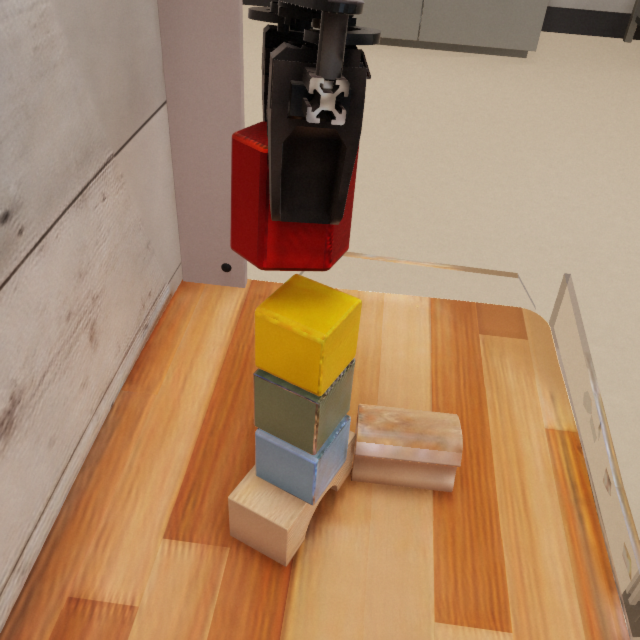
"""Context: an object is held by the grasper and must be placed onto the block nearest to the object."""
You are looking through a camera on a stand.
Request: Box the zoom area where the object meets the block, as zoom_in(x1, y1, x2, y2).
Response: zoom_in(150, 110, 410, 370)
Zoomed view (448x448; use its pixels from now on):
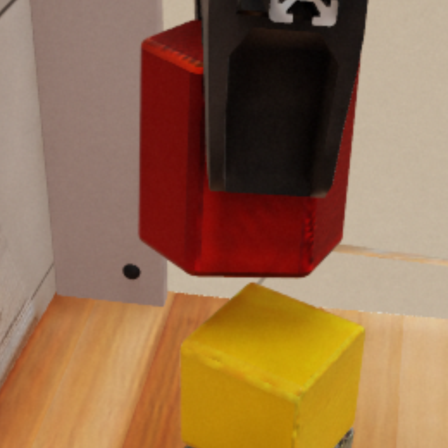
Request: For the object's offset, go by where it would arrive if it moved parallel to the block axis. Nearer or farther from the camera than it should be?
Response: farther
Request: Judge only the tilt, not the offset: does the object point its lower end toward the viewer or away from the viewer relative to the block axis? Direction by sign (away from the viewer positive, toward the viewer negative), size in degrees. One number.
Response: -11
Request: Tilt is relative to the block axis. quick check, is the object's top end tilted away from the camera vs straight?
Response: yes
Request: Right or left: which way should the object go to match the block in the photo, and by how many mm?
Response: Right, 8 mm
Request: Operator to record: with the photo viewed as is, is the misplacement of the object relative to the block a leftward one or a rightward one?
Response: Leftward
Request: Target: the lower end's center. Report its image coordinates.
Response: (241, 242)
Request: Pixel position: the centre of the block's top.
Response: (274, 331)
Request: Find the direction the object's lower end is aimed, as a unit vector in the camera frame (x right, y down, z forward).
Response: [-0.07, 0.88, 0.47]
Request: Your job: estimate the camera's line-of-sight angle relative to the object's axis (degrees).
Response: 68
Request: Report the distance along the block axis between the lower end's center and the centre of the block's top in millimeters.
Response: 16 mm
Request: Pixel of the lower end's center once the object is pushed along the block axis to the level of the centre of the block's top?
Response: (239, 307)
